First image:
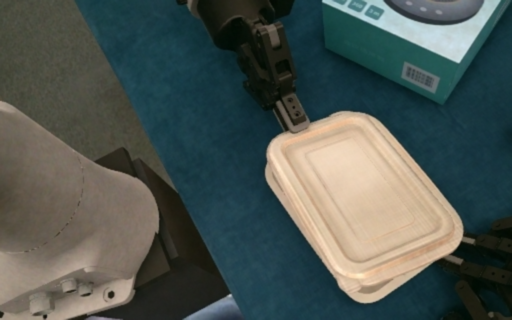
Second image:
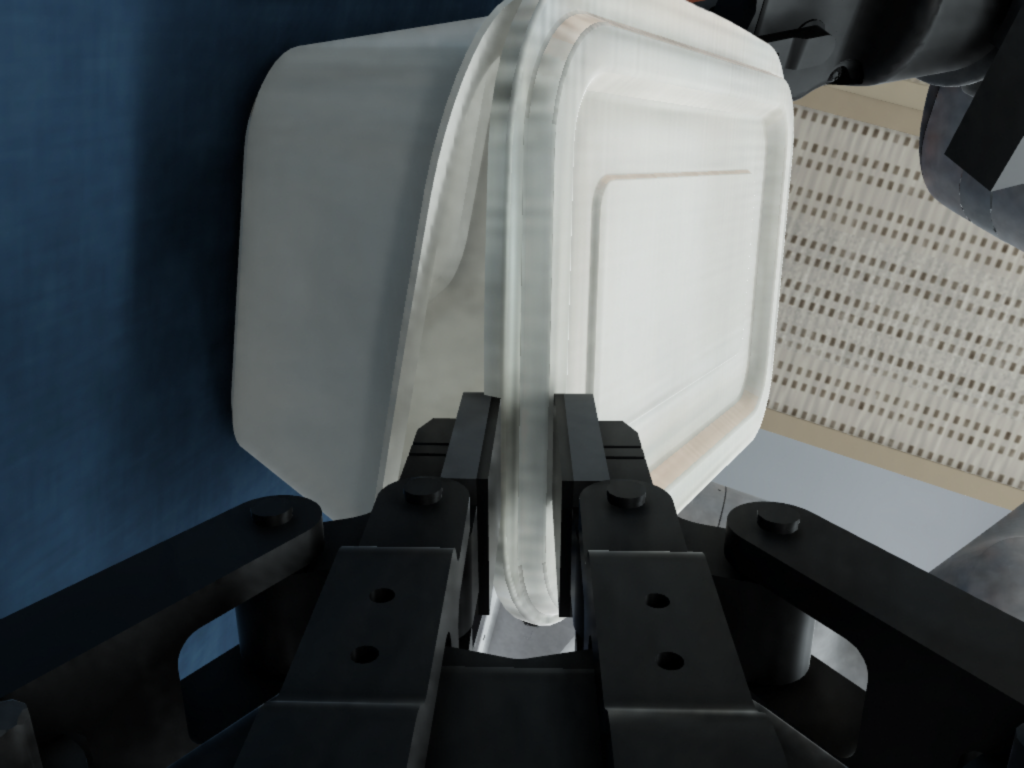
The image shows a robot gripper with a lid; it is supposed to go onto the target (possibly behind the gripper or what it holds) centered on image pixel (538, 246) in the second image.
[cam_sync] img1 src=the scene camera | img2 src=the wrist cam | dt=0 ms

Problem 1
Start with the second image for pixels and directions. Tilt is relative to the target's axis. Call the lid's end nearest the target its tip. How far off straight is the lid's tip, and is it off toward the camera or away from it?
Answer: 17°, away from the camera
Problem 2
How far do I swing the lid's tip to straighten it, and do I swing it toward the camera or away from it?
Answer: 17°, toward the camera
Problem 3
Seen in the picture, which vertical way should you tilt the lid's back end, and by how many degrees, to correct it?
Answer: Down, 11°
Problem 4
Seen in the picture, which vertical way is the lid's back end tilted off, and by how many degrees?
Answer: Up, 11°
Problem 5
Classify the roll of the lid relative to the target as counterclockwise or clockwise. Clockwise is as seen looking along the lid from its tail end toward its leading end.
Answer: clockwise
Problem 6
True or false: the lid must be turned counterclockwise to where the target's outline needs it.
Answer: True
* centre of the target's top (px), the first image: (354, 198)
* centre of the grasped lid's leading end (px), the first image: (356, 187)
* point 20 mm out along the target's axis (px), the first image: (355, 192)
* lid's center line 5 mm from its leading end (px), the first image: (357, 184)
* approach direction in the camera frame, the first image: [0.18, 0.37, 0.91]
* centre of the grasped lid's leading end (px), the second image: (672, 282)
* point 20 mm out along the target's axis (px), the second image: (611, 268)
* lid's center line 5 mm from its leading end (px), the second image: (691, 284)
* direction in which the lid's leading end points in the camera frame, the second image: [-0.87, -0.14, 0.47]
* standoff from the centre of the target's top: 36.0 mm
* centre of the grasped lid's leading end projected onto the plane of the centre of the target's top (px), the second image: (540, 242)
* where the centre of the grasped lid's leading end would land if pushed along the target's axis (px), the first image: (356, 198)
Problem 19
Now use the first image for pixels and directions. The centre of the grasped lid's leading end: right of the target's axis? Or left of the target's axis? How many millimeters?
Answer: right, 1.3 mm
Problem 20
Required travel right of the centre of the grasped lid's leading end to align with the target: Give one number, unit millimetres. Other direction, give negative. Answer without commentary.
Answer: -1.3
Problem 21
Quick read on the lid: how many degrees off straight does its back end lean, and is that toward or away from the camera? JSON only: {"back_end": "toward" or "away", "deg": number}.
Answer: {"back_end": "away", "deg": 20}
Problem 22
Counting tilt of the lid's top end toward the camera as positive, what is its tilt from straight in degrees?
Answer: -20°
